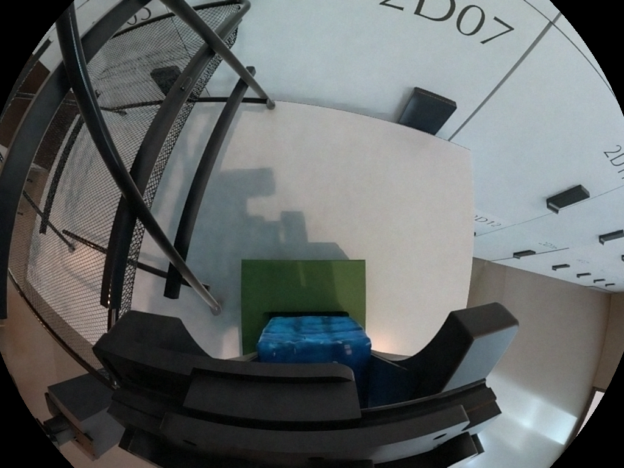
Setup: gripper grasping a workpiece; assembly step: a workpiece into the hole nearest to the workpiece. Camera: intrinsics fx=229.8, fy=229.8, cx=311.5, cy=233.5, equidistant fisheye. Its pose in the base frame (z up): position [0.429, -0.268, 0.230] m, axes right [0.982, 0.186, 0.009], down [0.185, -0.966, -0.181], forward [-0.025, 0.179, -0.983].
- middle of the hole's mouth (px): (305, 350)
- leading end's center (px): (312, 352)
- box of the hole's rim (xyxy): [262, 310, 349, 384]
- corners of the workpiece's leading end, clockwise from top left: (271, 316), (351, 314), (350, 382), (274, 383)
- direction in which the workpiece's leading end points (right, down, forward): [-0.02, 0.15, 0.99]
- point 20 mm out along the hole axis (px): (305, 359)

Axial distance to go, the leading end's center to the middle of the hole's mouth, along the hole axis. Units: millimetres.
Unclear from this far: about 0 to 14 mm. A closer look would help.
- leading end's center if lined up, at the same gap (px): (305, 352)
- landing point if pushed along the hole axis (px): (312, 350)

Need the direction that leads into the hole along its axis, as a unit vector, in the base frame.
[0.00, 0.00, -1.00]

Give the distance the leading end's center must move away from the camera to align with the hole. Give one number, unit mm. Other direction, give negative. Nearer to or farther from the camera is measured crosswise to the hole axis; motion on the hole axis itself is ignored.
+0.1

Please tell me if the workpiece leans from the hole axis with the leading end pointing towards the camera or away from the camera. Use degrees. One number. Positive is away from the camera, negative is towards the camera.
-2

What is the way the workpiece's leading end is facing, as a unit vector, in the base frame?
[-0.01, 0.03, -1.00]

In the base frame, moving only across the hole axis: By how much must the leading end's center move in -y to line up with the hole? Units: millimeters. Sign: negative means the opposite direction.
+1.0

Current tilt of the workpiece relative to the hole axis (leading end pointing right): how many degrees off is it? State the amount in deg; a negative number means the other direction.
0
